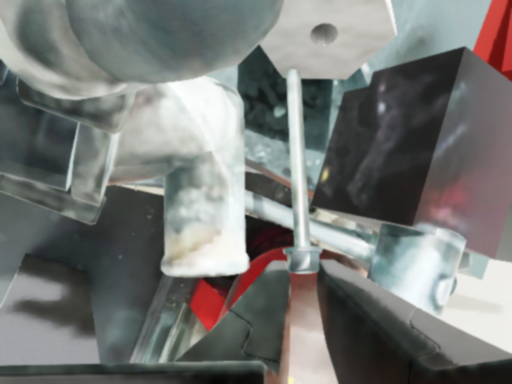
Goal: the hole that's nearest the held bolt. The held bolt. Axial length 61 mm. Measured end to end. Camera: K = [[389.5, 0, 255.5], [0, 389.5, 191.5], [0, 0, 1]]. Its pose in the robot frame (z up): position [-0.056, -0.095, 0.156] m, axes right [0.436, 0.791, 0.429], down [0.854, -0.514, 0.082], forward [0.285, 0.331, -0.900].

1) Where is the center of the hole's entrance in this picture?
(323, 34)

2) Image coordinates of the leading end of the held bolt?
(293, 72)

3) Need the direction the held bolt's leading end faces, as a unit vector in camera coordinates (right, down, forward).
[-0.02, -0.96, 0.28]

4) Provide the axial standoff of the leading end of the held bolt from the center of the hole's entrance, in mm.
10.7 mm

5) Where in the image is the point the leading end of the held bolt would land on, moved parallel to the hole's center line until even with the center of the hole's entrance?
(292, 46)

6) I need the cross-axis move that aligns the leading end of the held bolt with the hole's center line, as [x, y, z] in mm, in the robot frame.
[1.0, 6.9, 7.9]

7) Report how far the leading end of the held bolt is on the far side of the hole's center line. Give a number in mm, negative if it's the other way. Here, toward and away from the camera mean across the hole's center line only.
3.4

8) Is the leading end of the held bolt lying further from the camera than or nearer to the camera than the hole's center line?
further

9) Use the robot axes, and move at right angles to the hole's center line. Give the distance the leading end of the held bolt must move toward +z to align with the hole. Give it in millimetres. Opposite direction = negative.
7.9

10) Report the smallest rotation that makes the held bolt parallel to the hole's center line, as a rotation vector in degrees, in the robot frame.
[-3, -8, -6]

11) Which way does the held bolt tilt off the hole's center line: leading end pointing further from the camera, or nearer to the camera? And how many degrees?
nearer, 10.2 degrees

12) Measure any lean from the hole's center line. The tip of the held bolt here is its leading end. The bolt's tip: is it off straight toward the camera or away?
Toward, by 10.2°.

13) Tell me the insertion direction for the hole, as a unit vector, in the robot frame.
[-0.63, 0.62, -0.46]

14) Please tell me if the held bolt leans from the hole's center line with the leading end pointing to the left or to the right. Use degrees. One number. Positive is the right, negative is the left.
-0.6
